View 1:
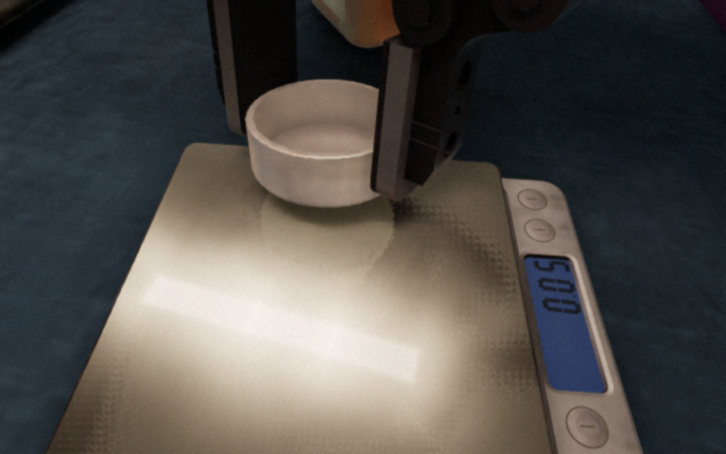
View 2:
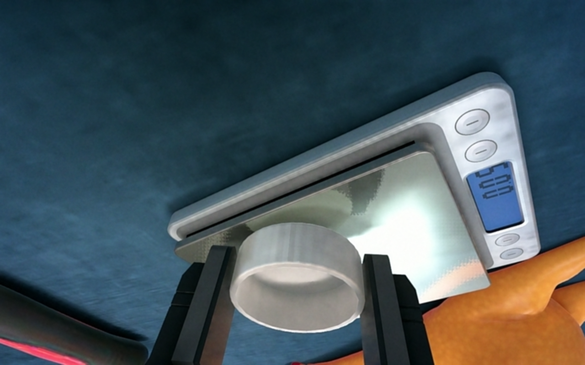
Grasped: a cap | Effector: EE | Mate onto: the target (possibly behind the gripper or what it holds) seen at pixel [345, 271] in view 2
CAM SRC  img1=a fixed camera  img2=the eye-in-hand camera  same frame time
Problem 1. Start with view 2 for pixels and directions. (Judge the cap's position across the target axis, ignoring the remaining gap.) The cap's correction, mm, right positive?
16.4 mm
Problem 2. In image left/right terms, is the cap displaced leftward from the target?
Yes
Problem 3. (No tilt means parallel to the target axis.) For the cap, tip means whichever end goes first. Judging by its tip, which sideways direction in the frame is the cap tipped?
Right
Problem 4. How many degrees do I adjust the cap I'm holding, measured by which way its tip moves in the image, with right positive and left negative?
-4°
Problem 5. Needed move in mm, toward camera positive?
-27.6 mm
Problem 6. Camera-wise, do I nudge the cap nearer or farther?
farther
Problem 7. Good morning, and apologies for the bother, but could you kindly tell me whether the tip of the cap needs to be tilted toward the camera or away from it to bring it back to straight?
Toward
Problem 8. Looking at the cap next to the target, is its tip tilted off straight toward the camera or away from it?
Its tip is tilted off away from the camera.
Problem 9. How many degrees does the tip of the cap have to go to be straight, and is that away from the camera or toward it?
6°, toward the camera
